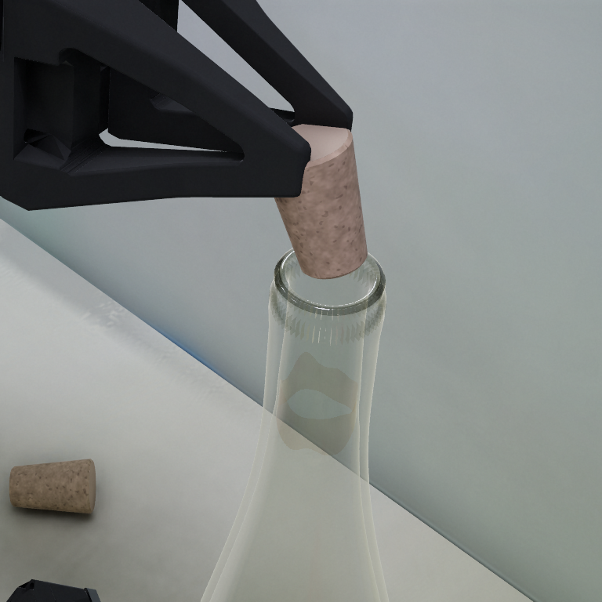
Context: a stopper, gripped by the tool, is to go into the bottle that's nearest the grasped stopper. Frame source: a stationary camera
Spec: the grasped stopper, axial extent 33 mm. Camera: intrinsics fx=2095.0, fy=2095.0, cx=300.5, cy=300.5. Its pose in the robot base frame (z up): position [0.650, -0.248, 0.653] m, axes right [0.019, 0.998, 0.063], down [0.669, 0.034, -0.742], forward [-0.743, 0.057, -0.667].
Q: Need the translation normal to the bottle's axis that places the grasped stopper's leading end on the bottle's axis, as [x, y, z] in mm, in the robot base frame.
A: [-1.6, -0.7, 0.0]
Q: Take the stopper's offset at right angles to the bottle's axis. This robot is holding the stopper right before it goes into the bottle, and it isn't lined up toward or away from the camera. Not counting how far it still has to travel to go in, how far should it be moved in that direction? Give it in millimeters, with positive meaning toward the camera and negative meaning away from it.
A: -1.6 mm
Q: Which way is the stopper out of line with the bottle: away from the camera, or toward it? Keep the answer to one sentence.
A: It is out of line toward the camera.
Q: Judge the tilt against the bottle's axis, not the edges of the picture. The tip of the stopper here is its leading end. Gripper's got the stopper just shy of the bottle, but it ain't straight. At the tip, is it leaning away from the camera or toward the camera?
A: Toward
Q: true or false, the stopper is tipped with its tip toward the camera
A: true
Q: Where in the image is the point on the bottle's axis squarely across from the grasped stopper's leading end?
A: [331, 258]
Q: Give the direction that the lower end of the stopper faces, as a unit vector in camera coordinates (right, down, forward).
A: [0.22, 0.84, 0.49]
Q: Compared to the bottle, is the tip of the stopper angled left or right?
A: Right.
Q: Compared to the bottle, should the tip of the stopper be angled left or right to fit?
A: Left.
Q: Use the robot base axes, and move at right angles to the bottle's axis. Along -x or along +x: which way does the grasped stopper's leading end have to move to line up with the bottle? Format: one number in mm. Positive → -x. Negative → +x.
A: 1.6
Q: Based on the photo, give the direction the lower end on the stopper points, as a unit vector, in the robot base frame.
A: [0.20, 0.28, -0.94]
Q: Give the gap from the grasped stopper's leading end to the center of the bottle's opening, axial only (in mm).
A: 5.1
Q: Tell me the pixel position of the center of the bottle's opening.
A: [330, 274]
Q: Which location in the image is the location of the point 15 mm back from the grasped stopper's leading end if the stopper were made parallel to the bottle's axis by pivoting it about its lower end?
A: [339, 215]
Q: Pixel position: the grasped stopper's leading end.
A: [334, 262]
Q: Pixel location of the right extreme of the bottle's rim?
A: [374, 278]
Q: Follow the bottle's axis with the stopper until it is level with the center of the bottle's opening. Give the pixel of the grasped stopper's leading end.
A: [333, 278]
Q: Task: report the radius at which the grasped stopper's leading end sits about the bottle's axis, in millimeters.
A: 1.8
